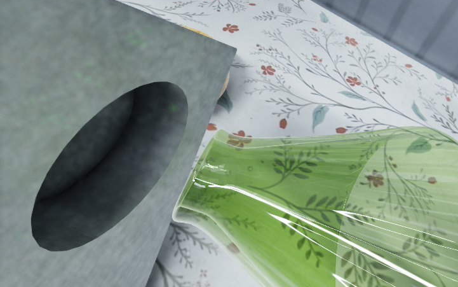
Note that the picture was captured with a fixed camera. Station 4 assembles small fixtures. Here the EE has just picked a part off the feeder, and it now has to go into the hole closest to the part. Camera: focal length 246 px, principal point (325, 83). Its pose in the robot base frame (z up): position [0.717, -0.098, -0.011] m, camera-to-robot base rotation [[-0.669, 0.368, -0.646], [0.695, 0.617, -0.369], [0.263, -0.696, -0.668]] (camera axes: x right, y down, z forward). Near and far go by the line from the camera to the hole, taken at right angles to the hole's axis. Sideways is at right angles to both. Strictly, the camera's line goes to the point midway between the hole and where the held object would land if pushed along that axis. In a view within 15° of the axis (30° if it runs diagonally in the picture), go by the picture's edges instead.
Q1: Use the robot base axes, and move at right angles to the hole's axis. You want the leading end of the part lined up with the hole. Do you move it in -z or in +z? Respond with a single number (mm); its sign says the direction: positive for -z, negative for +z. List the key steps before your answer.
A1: Move down in the image ≈ 3.0 mm, along [0.82, 0.45, -0.34]
Move away from the camera ≈ -22.7 mm, along [-0.30, -0.16, -0.94]
z: 3.0 × -0.34 + -22.7 × -0.94 = 20.3 mm
Answer: -20.3
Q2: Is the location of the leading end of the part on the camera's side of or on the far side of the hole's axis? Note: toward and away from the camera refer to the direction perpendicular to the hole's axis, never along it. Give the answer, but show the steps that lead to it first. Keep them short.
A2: Leading end at (196, 169), hole at (133, 157)
Gap along the axis ≈ 7.8 mm
Pushed straight in, it lands at (174, 161)
Its miss has a component of 36.5 px away from the camera
Scale that way ≈ 1.61 px/mm
Offset = 36.5 / 1.61 = 22.7 mm
Answer: Far side
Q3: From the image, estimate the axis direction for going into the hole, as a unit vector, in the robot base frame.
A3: [0.48, -0.88, 0.00]
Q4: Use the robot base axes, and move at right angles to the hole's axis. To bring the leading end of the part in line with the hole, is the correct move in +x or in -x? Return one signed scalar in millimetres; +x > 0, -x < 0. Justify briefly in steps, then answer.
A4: Move down in the image ≈ 3.0 mm, along [0.82, 0.45, -0.34]
Move away from the camera ≈ -22.7 mm, along [-0.30, -0.16, -0.94]
x: 3.0 × 0.82 + -22.7 × -0.3 = 9.3 mm
Answer: 9.3
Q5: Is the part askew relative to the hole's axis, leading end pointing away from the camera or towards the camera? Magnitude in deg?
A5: 14 degrees towards
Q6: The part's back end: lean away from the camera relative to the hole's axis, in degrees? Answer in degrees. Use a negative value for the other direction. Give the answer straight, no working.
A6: 14
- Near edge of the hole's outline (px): (73, 136)
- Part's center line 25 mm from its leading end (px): (265, 193)
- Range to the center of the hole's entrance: 8.0 cm
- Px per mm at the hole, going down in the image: 4.8
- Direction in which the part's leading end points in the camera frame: [-0.88, -0.42, -0.23]
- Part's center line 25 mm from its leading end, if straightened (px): (265, 197)
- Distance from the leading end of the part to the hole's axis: 22.9 mm
